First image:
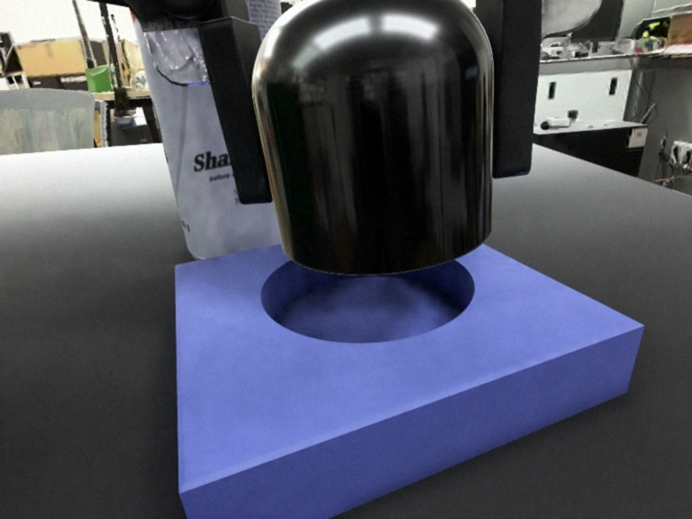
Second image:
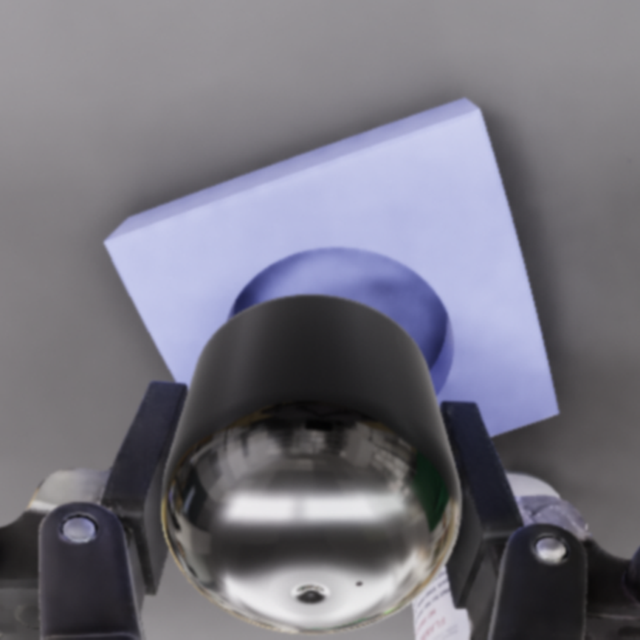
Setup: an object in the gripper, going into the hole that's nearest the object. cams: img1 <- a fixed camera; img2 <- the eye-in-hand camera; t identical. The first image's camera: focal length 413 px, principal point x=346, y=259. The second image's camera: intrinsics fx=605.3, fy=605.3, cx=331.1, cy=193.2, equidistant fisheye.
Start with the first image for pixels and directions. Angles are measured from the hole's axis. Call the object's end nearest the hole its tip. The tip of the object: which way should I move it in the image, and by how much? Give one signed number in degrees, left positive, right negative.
3°

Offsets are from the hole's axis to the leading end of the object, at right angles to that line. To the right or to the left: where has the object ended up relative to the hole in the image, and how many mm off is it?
To the right, 5.2 mm

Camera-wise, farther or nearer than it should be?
Farther

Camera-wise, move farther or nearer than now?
Nearer
